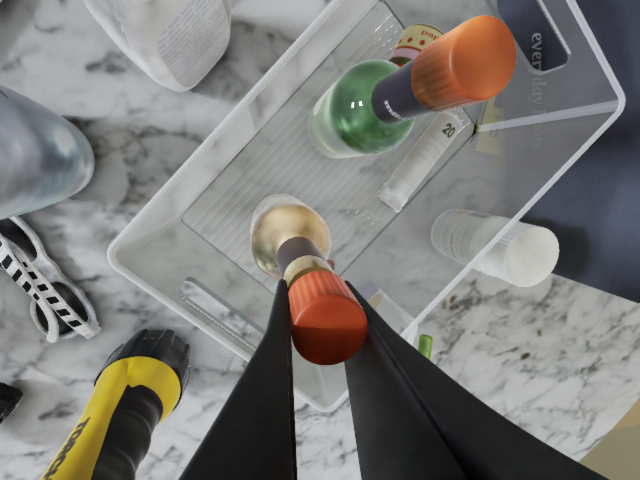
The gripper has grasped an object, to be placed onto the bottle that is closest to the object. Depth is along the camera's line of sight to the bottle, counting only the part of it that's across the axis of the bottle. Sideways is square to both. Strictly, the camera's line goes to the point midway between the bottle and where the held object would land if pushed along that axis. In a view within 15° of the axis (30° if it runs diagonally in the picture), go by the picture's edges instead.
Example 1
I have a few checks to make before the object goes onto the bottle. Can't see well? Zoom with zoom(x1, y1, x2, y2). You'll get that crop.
zoom(240, 230, 370, 360)
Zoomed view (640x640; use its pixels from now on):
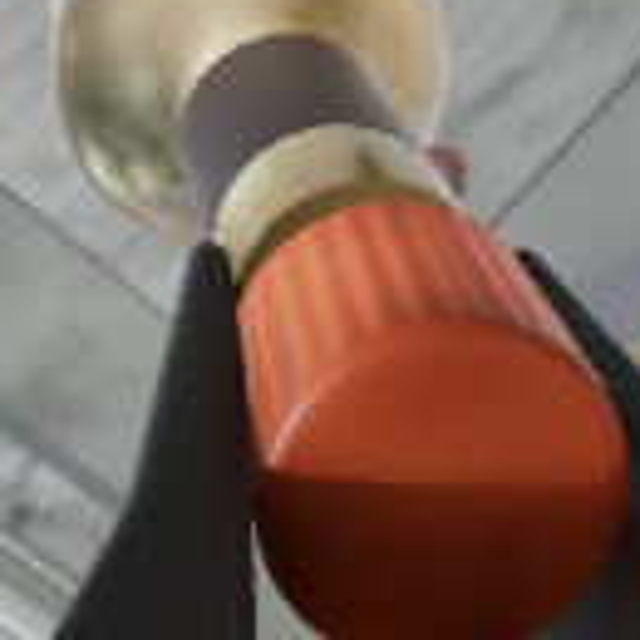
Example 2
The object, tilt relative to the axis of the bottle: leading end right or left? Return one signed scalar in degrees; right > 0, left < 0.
1
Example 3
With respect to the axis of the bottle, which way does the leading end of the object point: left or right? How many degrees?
1° right
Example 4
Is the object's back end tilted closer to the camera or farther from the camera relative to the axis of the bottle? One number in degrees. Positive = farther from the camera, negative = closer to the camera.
0
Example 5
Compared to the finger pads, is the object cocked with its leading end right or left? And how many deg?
1° left
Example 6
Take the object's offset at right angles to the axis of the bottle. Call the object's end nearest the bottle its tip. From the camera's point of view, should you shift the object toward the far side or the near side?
The near side
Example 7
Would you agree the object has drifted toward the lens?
No
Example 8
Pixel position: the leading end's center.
[386, 352]
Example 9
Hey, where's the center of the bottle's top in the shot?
[366, 308]
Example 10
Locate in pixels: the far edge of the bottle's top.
[417, 419]
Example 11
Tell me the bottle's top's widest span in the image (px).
270
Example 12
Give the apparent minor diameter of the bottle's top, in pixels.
246
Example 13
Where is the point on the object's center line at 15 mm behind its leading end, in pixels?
[427, 448]
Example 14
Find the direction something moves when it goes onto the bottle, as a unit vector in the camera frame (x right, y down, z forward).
[-0.19, -0.22, 0.96]
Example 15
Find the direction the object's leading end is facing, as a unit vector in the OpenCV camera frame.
[-0.18, -0.22, 0.96]
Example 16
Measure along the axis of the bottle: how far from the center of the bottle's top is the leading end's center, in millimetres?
3.7 mm
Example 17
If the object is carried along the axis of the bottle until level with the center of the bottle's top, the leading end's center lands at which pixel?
[377, 332]
